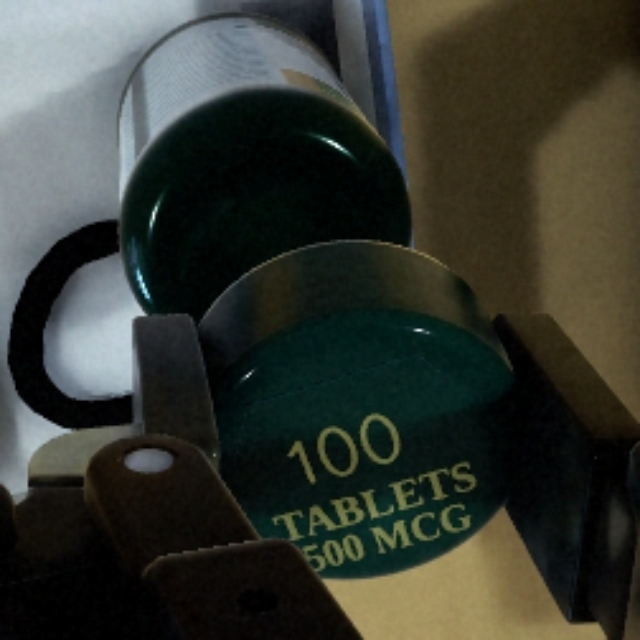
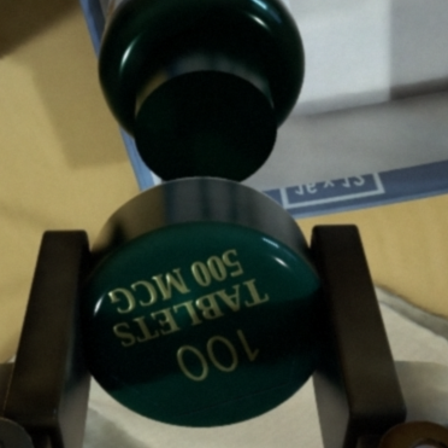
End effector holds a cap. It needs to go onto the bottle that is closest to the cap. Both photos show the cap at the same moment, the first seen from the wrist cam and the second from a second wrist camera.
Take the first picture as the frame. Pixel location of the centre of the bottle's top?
(283, 290)
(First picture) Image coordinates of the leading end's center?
(339, 372)
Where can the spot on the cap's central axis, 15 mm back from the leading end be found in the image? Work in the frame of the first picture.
(357, 447)
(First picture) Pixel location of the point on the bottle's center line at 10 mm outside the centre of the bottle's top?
(291, 315)
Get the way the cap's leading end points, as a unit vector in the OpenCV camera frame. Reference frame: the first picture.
[-0.03, -0.55, 0.84]
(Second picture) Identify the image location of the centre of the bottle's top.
(205, 134)
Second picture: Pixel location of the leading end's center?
(199, 275)
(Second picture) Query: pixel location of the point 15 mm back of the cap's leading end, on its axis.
(202, 328)
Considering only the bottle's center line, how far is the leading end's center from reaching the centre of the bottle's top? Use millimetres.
39 mm
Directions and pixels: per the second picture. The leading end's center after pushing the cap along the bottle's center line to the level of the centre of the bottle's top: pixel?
(194, 149)
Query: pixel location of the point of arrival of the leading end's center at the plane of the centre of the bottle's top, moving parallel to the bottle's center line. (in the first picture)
(300, 266)
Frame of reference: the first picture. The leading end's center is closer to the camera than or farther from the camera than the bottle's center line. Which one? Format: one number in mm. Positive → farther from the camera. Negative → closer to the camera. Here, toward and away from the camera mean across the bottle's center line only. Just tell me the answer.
-3
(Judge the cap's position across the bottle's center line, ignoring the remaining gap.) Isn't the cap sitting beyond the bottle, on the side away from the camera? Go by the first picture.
No
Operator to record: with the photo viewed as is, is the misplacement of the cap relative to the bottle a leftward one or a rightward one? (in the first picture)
Rightward
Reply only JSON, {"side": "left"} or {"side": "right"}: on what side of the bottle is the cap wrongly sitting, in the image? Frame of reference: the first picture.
{"side": "right"}
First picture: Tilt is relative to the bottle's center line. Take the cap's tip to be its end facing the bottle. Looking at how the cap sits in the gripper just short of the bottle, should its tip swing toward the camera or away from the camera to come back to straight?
Its tip should swing 11° away from the camera.
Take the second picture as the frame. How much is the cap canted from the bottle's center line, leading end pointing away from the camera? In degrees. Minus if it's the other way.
+11
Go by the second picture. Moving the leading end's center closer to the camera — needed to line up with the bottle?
Yes
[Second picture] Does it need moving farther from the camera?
No.
